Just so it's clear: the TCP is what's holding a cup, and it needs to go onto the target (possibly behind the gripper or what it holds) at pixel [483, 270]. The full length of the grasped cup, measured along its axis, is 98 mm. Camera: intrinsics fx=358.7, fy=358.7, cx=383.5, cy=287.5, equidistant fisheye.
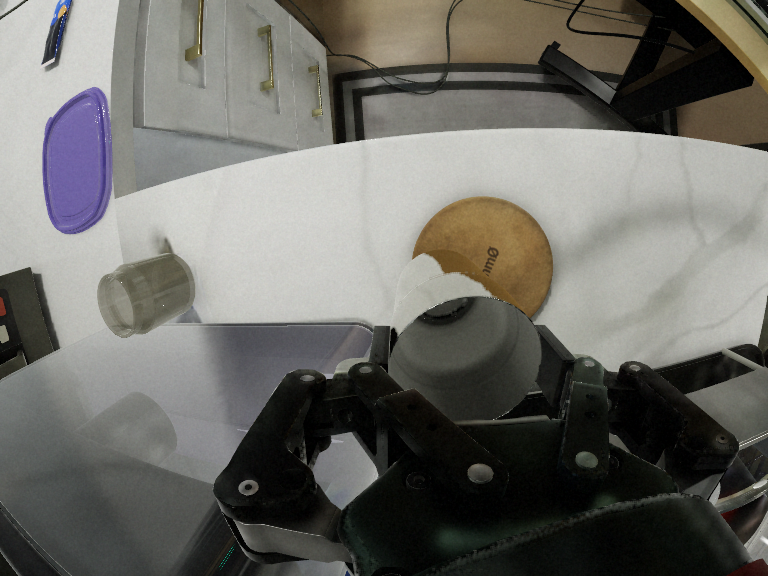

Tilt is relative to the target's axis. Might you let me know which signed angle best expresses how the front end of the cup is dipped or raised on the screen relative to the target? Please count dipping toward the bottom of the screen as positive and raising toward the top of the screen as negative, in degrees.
-6°

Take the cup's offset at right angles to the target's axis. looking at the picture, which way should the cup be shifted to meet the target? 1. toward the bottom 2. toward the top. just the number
2

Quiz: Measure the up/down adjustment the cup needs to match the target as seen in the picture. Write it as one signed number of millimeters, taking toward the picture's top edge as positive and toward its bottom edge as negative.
+11 mm

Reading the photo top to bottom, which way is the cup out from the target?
Toward the bottom

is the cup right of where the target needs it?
no

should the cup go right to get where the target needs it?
yes

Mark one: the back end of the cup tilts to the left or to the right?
right
